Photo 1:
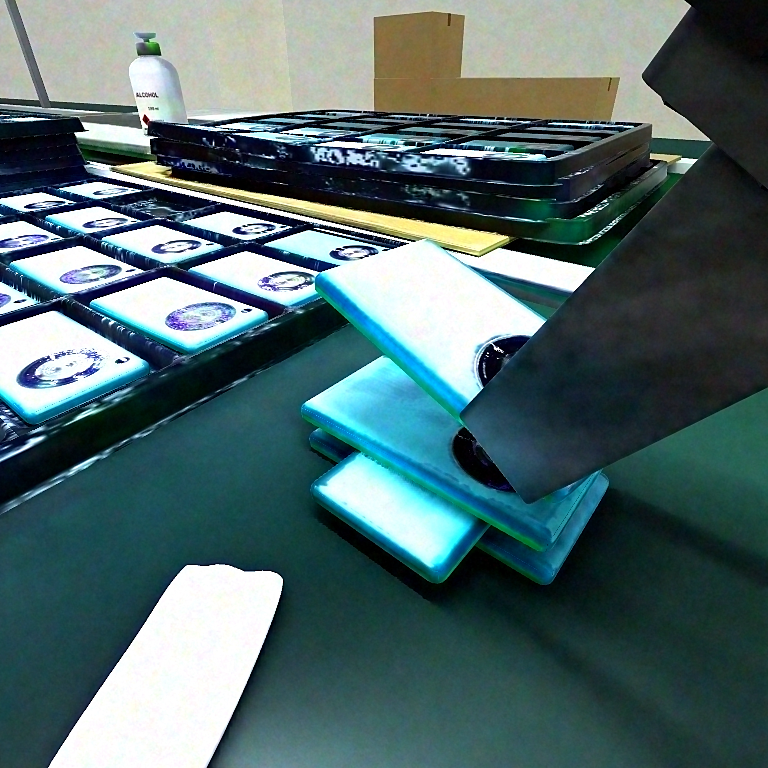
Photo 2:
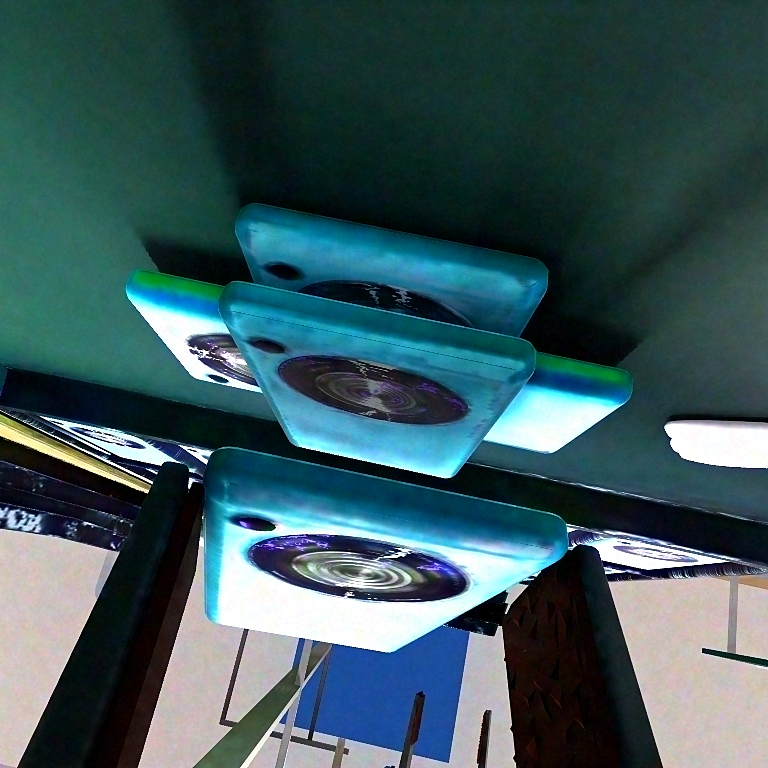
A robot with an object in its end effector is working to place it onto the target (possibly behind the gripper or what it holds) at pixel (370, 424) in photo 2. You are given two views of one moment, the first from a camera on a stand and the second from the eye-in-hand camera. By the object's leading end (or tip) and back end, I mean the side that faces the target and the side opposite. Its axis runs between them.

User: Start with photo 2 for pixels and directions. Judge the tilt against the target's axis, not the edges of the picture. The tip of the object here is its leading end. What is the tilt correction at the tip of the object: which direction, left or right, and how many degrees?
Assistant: Right, 4°
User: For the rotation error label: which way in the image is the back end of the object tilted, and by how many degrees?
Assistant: Right, 4°
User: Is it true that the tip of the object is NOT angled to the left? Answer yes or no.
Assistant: no
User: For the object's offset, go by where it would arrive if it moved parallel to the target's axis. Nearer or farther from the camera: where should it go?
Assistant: farther
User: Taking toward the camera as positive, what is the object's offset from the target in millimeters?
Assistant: 7.6 mm
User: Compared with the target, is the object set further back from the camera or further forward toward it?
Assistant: Further forward
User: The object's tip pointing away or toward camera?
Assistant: away
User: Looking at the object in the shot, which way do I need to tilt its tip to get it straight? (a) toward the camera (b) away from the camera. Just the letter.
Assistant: a
